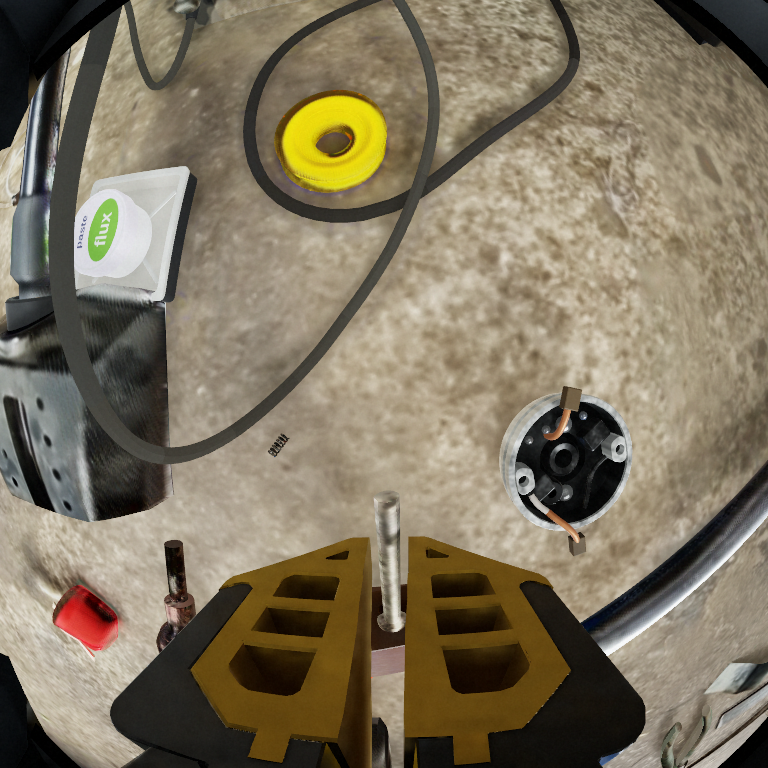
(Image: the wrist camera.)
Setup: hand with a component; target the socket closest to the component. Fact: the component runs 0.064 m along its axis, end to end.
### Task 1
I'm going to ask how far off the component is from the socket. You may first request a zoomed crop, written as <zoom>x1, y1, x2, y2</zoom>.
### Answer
<zoom>310, 550, 440, 680</zoom>
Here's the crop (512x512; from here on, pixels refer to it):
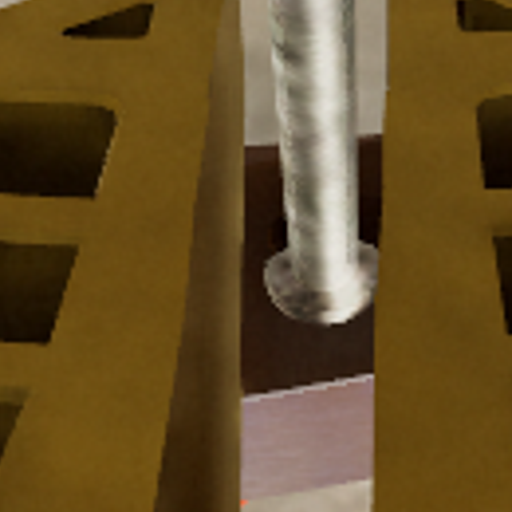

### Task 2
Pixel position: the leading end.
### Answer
(326, 287)

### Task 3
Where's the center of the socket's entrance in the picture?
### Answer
(344, 245)

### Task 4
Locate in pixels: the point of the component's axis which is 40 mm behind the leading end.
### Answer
(315, 40)

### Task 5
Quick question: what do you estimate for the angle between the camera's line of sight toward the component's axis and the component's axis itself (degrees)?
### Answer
23.5°

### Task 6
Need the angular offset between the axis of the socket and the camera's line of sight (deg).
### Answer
23.4°

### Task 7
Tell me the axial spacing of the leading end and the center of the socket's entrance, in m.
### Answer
0.003 m

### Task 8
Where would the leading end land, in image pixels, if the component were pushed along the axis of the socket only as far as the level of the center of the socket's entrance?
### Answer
(328, 301)

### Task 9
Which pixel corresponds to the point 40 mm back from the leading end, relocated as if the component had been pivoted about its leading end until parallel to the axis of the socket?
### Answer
(302, 56)

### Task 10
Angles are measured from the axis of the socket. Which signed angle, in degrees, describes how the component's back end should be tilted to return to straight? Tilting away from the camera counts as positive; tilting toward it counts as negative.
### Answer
-1.6°

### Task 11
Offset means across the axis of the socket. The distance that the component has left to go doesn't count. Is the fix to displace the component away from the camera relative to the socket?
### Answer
Yes

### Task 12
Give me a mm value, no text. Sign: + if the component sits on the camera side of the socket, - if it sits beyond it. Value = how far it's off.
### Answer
5

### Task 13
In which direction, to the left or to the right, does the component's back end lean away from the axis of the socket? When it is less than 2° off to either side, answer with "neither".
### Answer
neither

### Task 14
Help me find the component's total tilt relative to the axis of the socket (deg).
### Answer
2.0°
